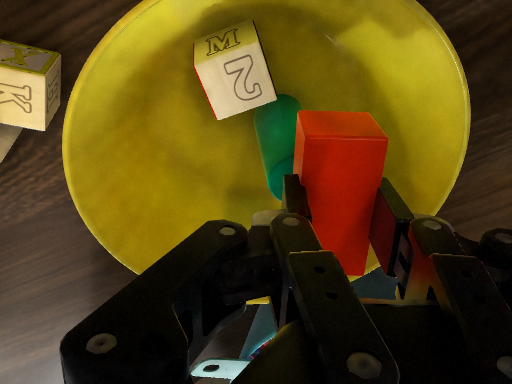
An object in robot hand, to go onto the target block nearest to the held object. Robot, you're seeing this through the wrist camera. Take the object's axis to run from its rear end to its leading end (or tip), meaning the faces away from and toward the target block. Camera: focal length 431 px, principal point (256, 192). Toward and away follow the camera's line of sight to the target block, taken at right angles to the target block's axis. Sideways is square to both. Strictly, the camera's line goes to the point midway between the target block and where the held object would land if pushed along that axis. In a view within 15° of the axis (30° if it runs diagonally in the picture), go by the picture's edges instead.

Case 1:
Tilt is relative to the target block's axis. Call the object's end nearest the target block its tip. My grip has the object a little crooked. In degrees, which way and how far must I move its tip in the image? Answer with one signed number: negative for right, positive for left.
2°
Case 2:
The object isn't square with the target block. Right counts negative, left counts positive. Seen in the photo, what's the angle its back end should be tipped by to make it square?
-2°
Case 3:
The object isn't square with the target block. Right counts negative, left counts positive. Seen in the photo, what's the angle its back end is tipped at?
2°
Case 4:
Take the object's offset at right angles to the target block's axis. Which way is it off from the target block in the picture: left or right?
Right
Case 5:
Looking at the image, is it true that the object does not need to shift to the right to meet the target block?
Yes
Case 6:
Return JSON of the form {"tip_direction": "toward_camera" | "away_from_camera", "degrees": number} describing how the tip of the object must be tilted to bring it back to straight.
{"tip_direction": "toward_camera", "degrees": 12}
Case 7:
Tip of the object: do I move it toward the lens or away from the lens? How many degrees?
Toward the lens, 12°
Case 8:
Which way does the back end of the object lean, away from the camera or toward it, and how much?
Toward the camera, 12 degrees.
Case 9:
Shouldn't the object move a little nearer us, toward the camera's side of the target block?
No
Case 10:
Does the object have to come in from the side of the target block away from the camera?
No
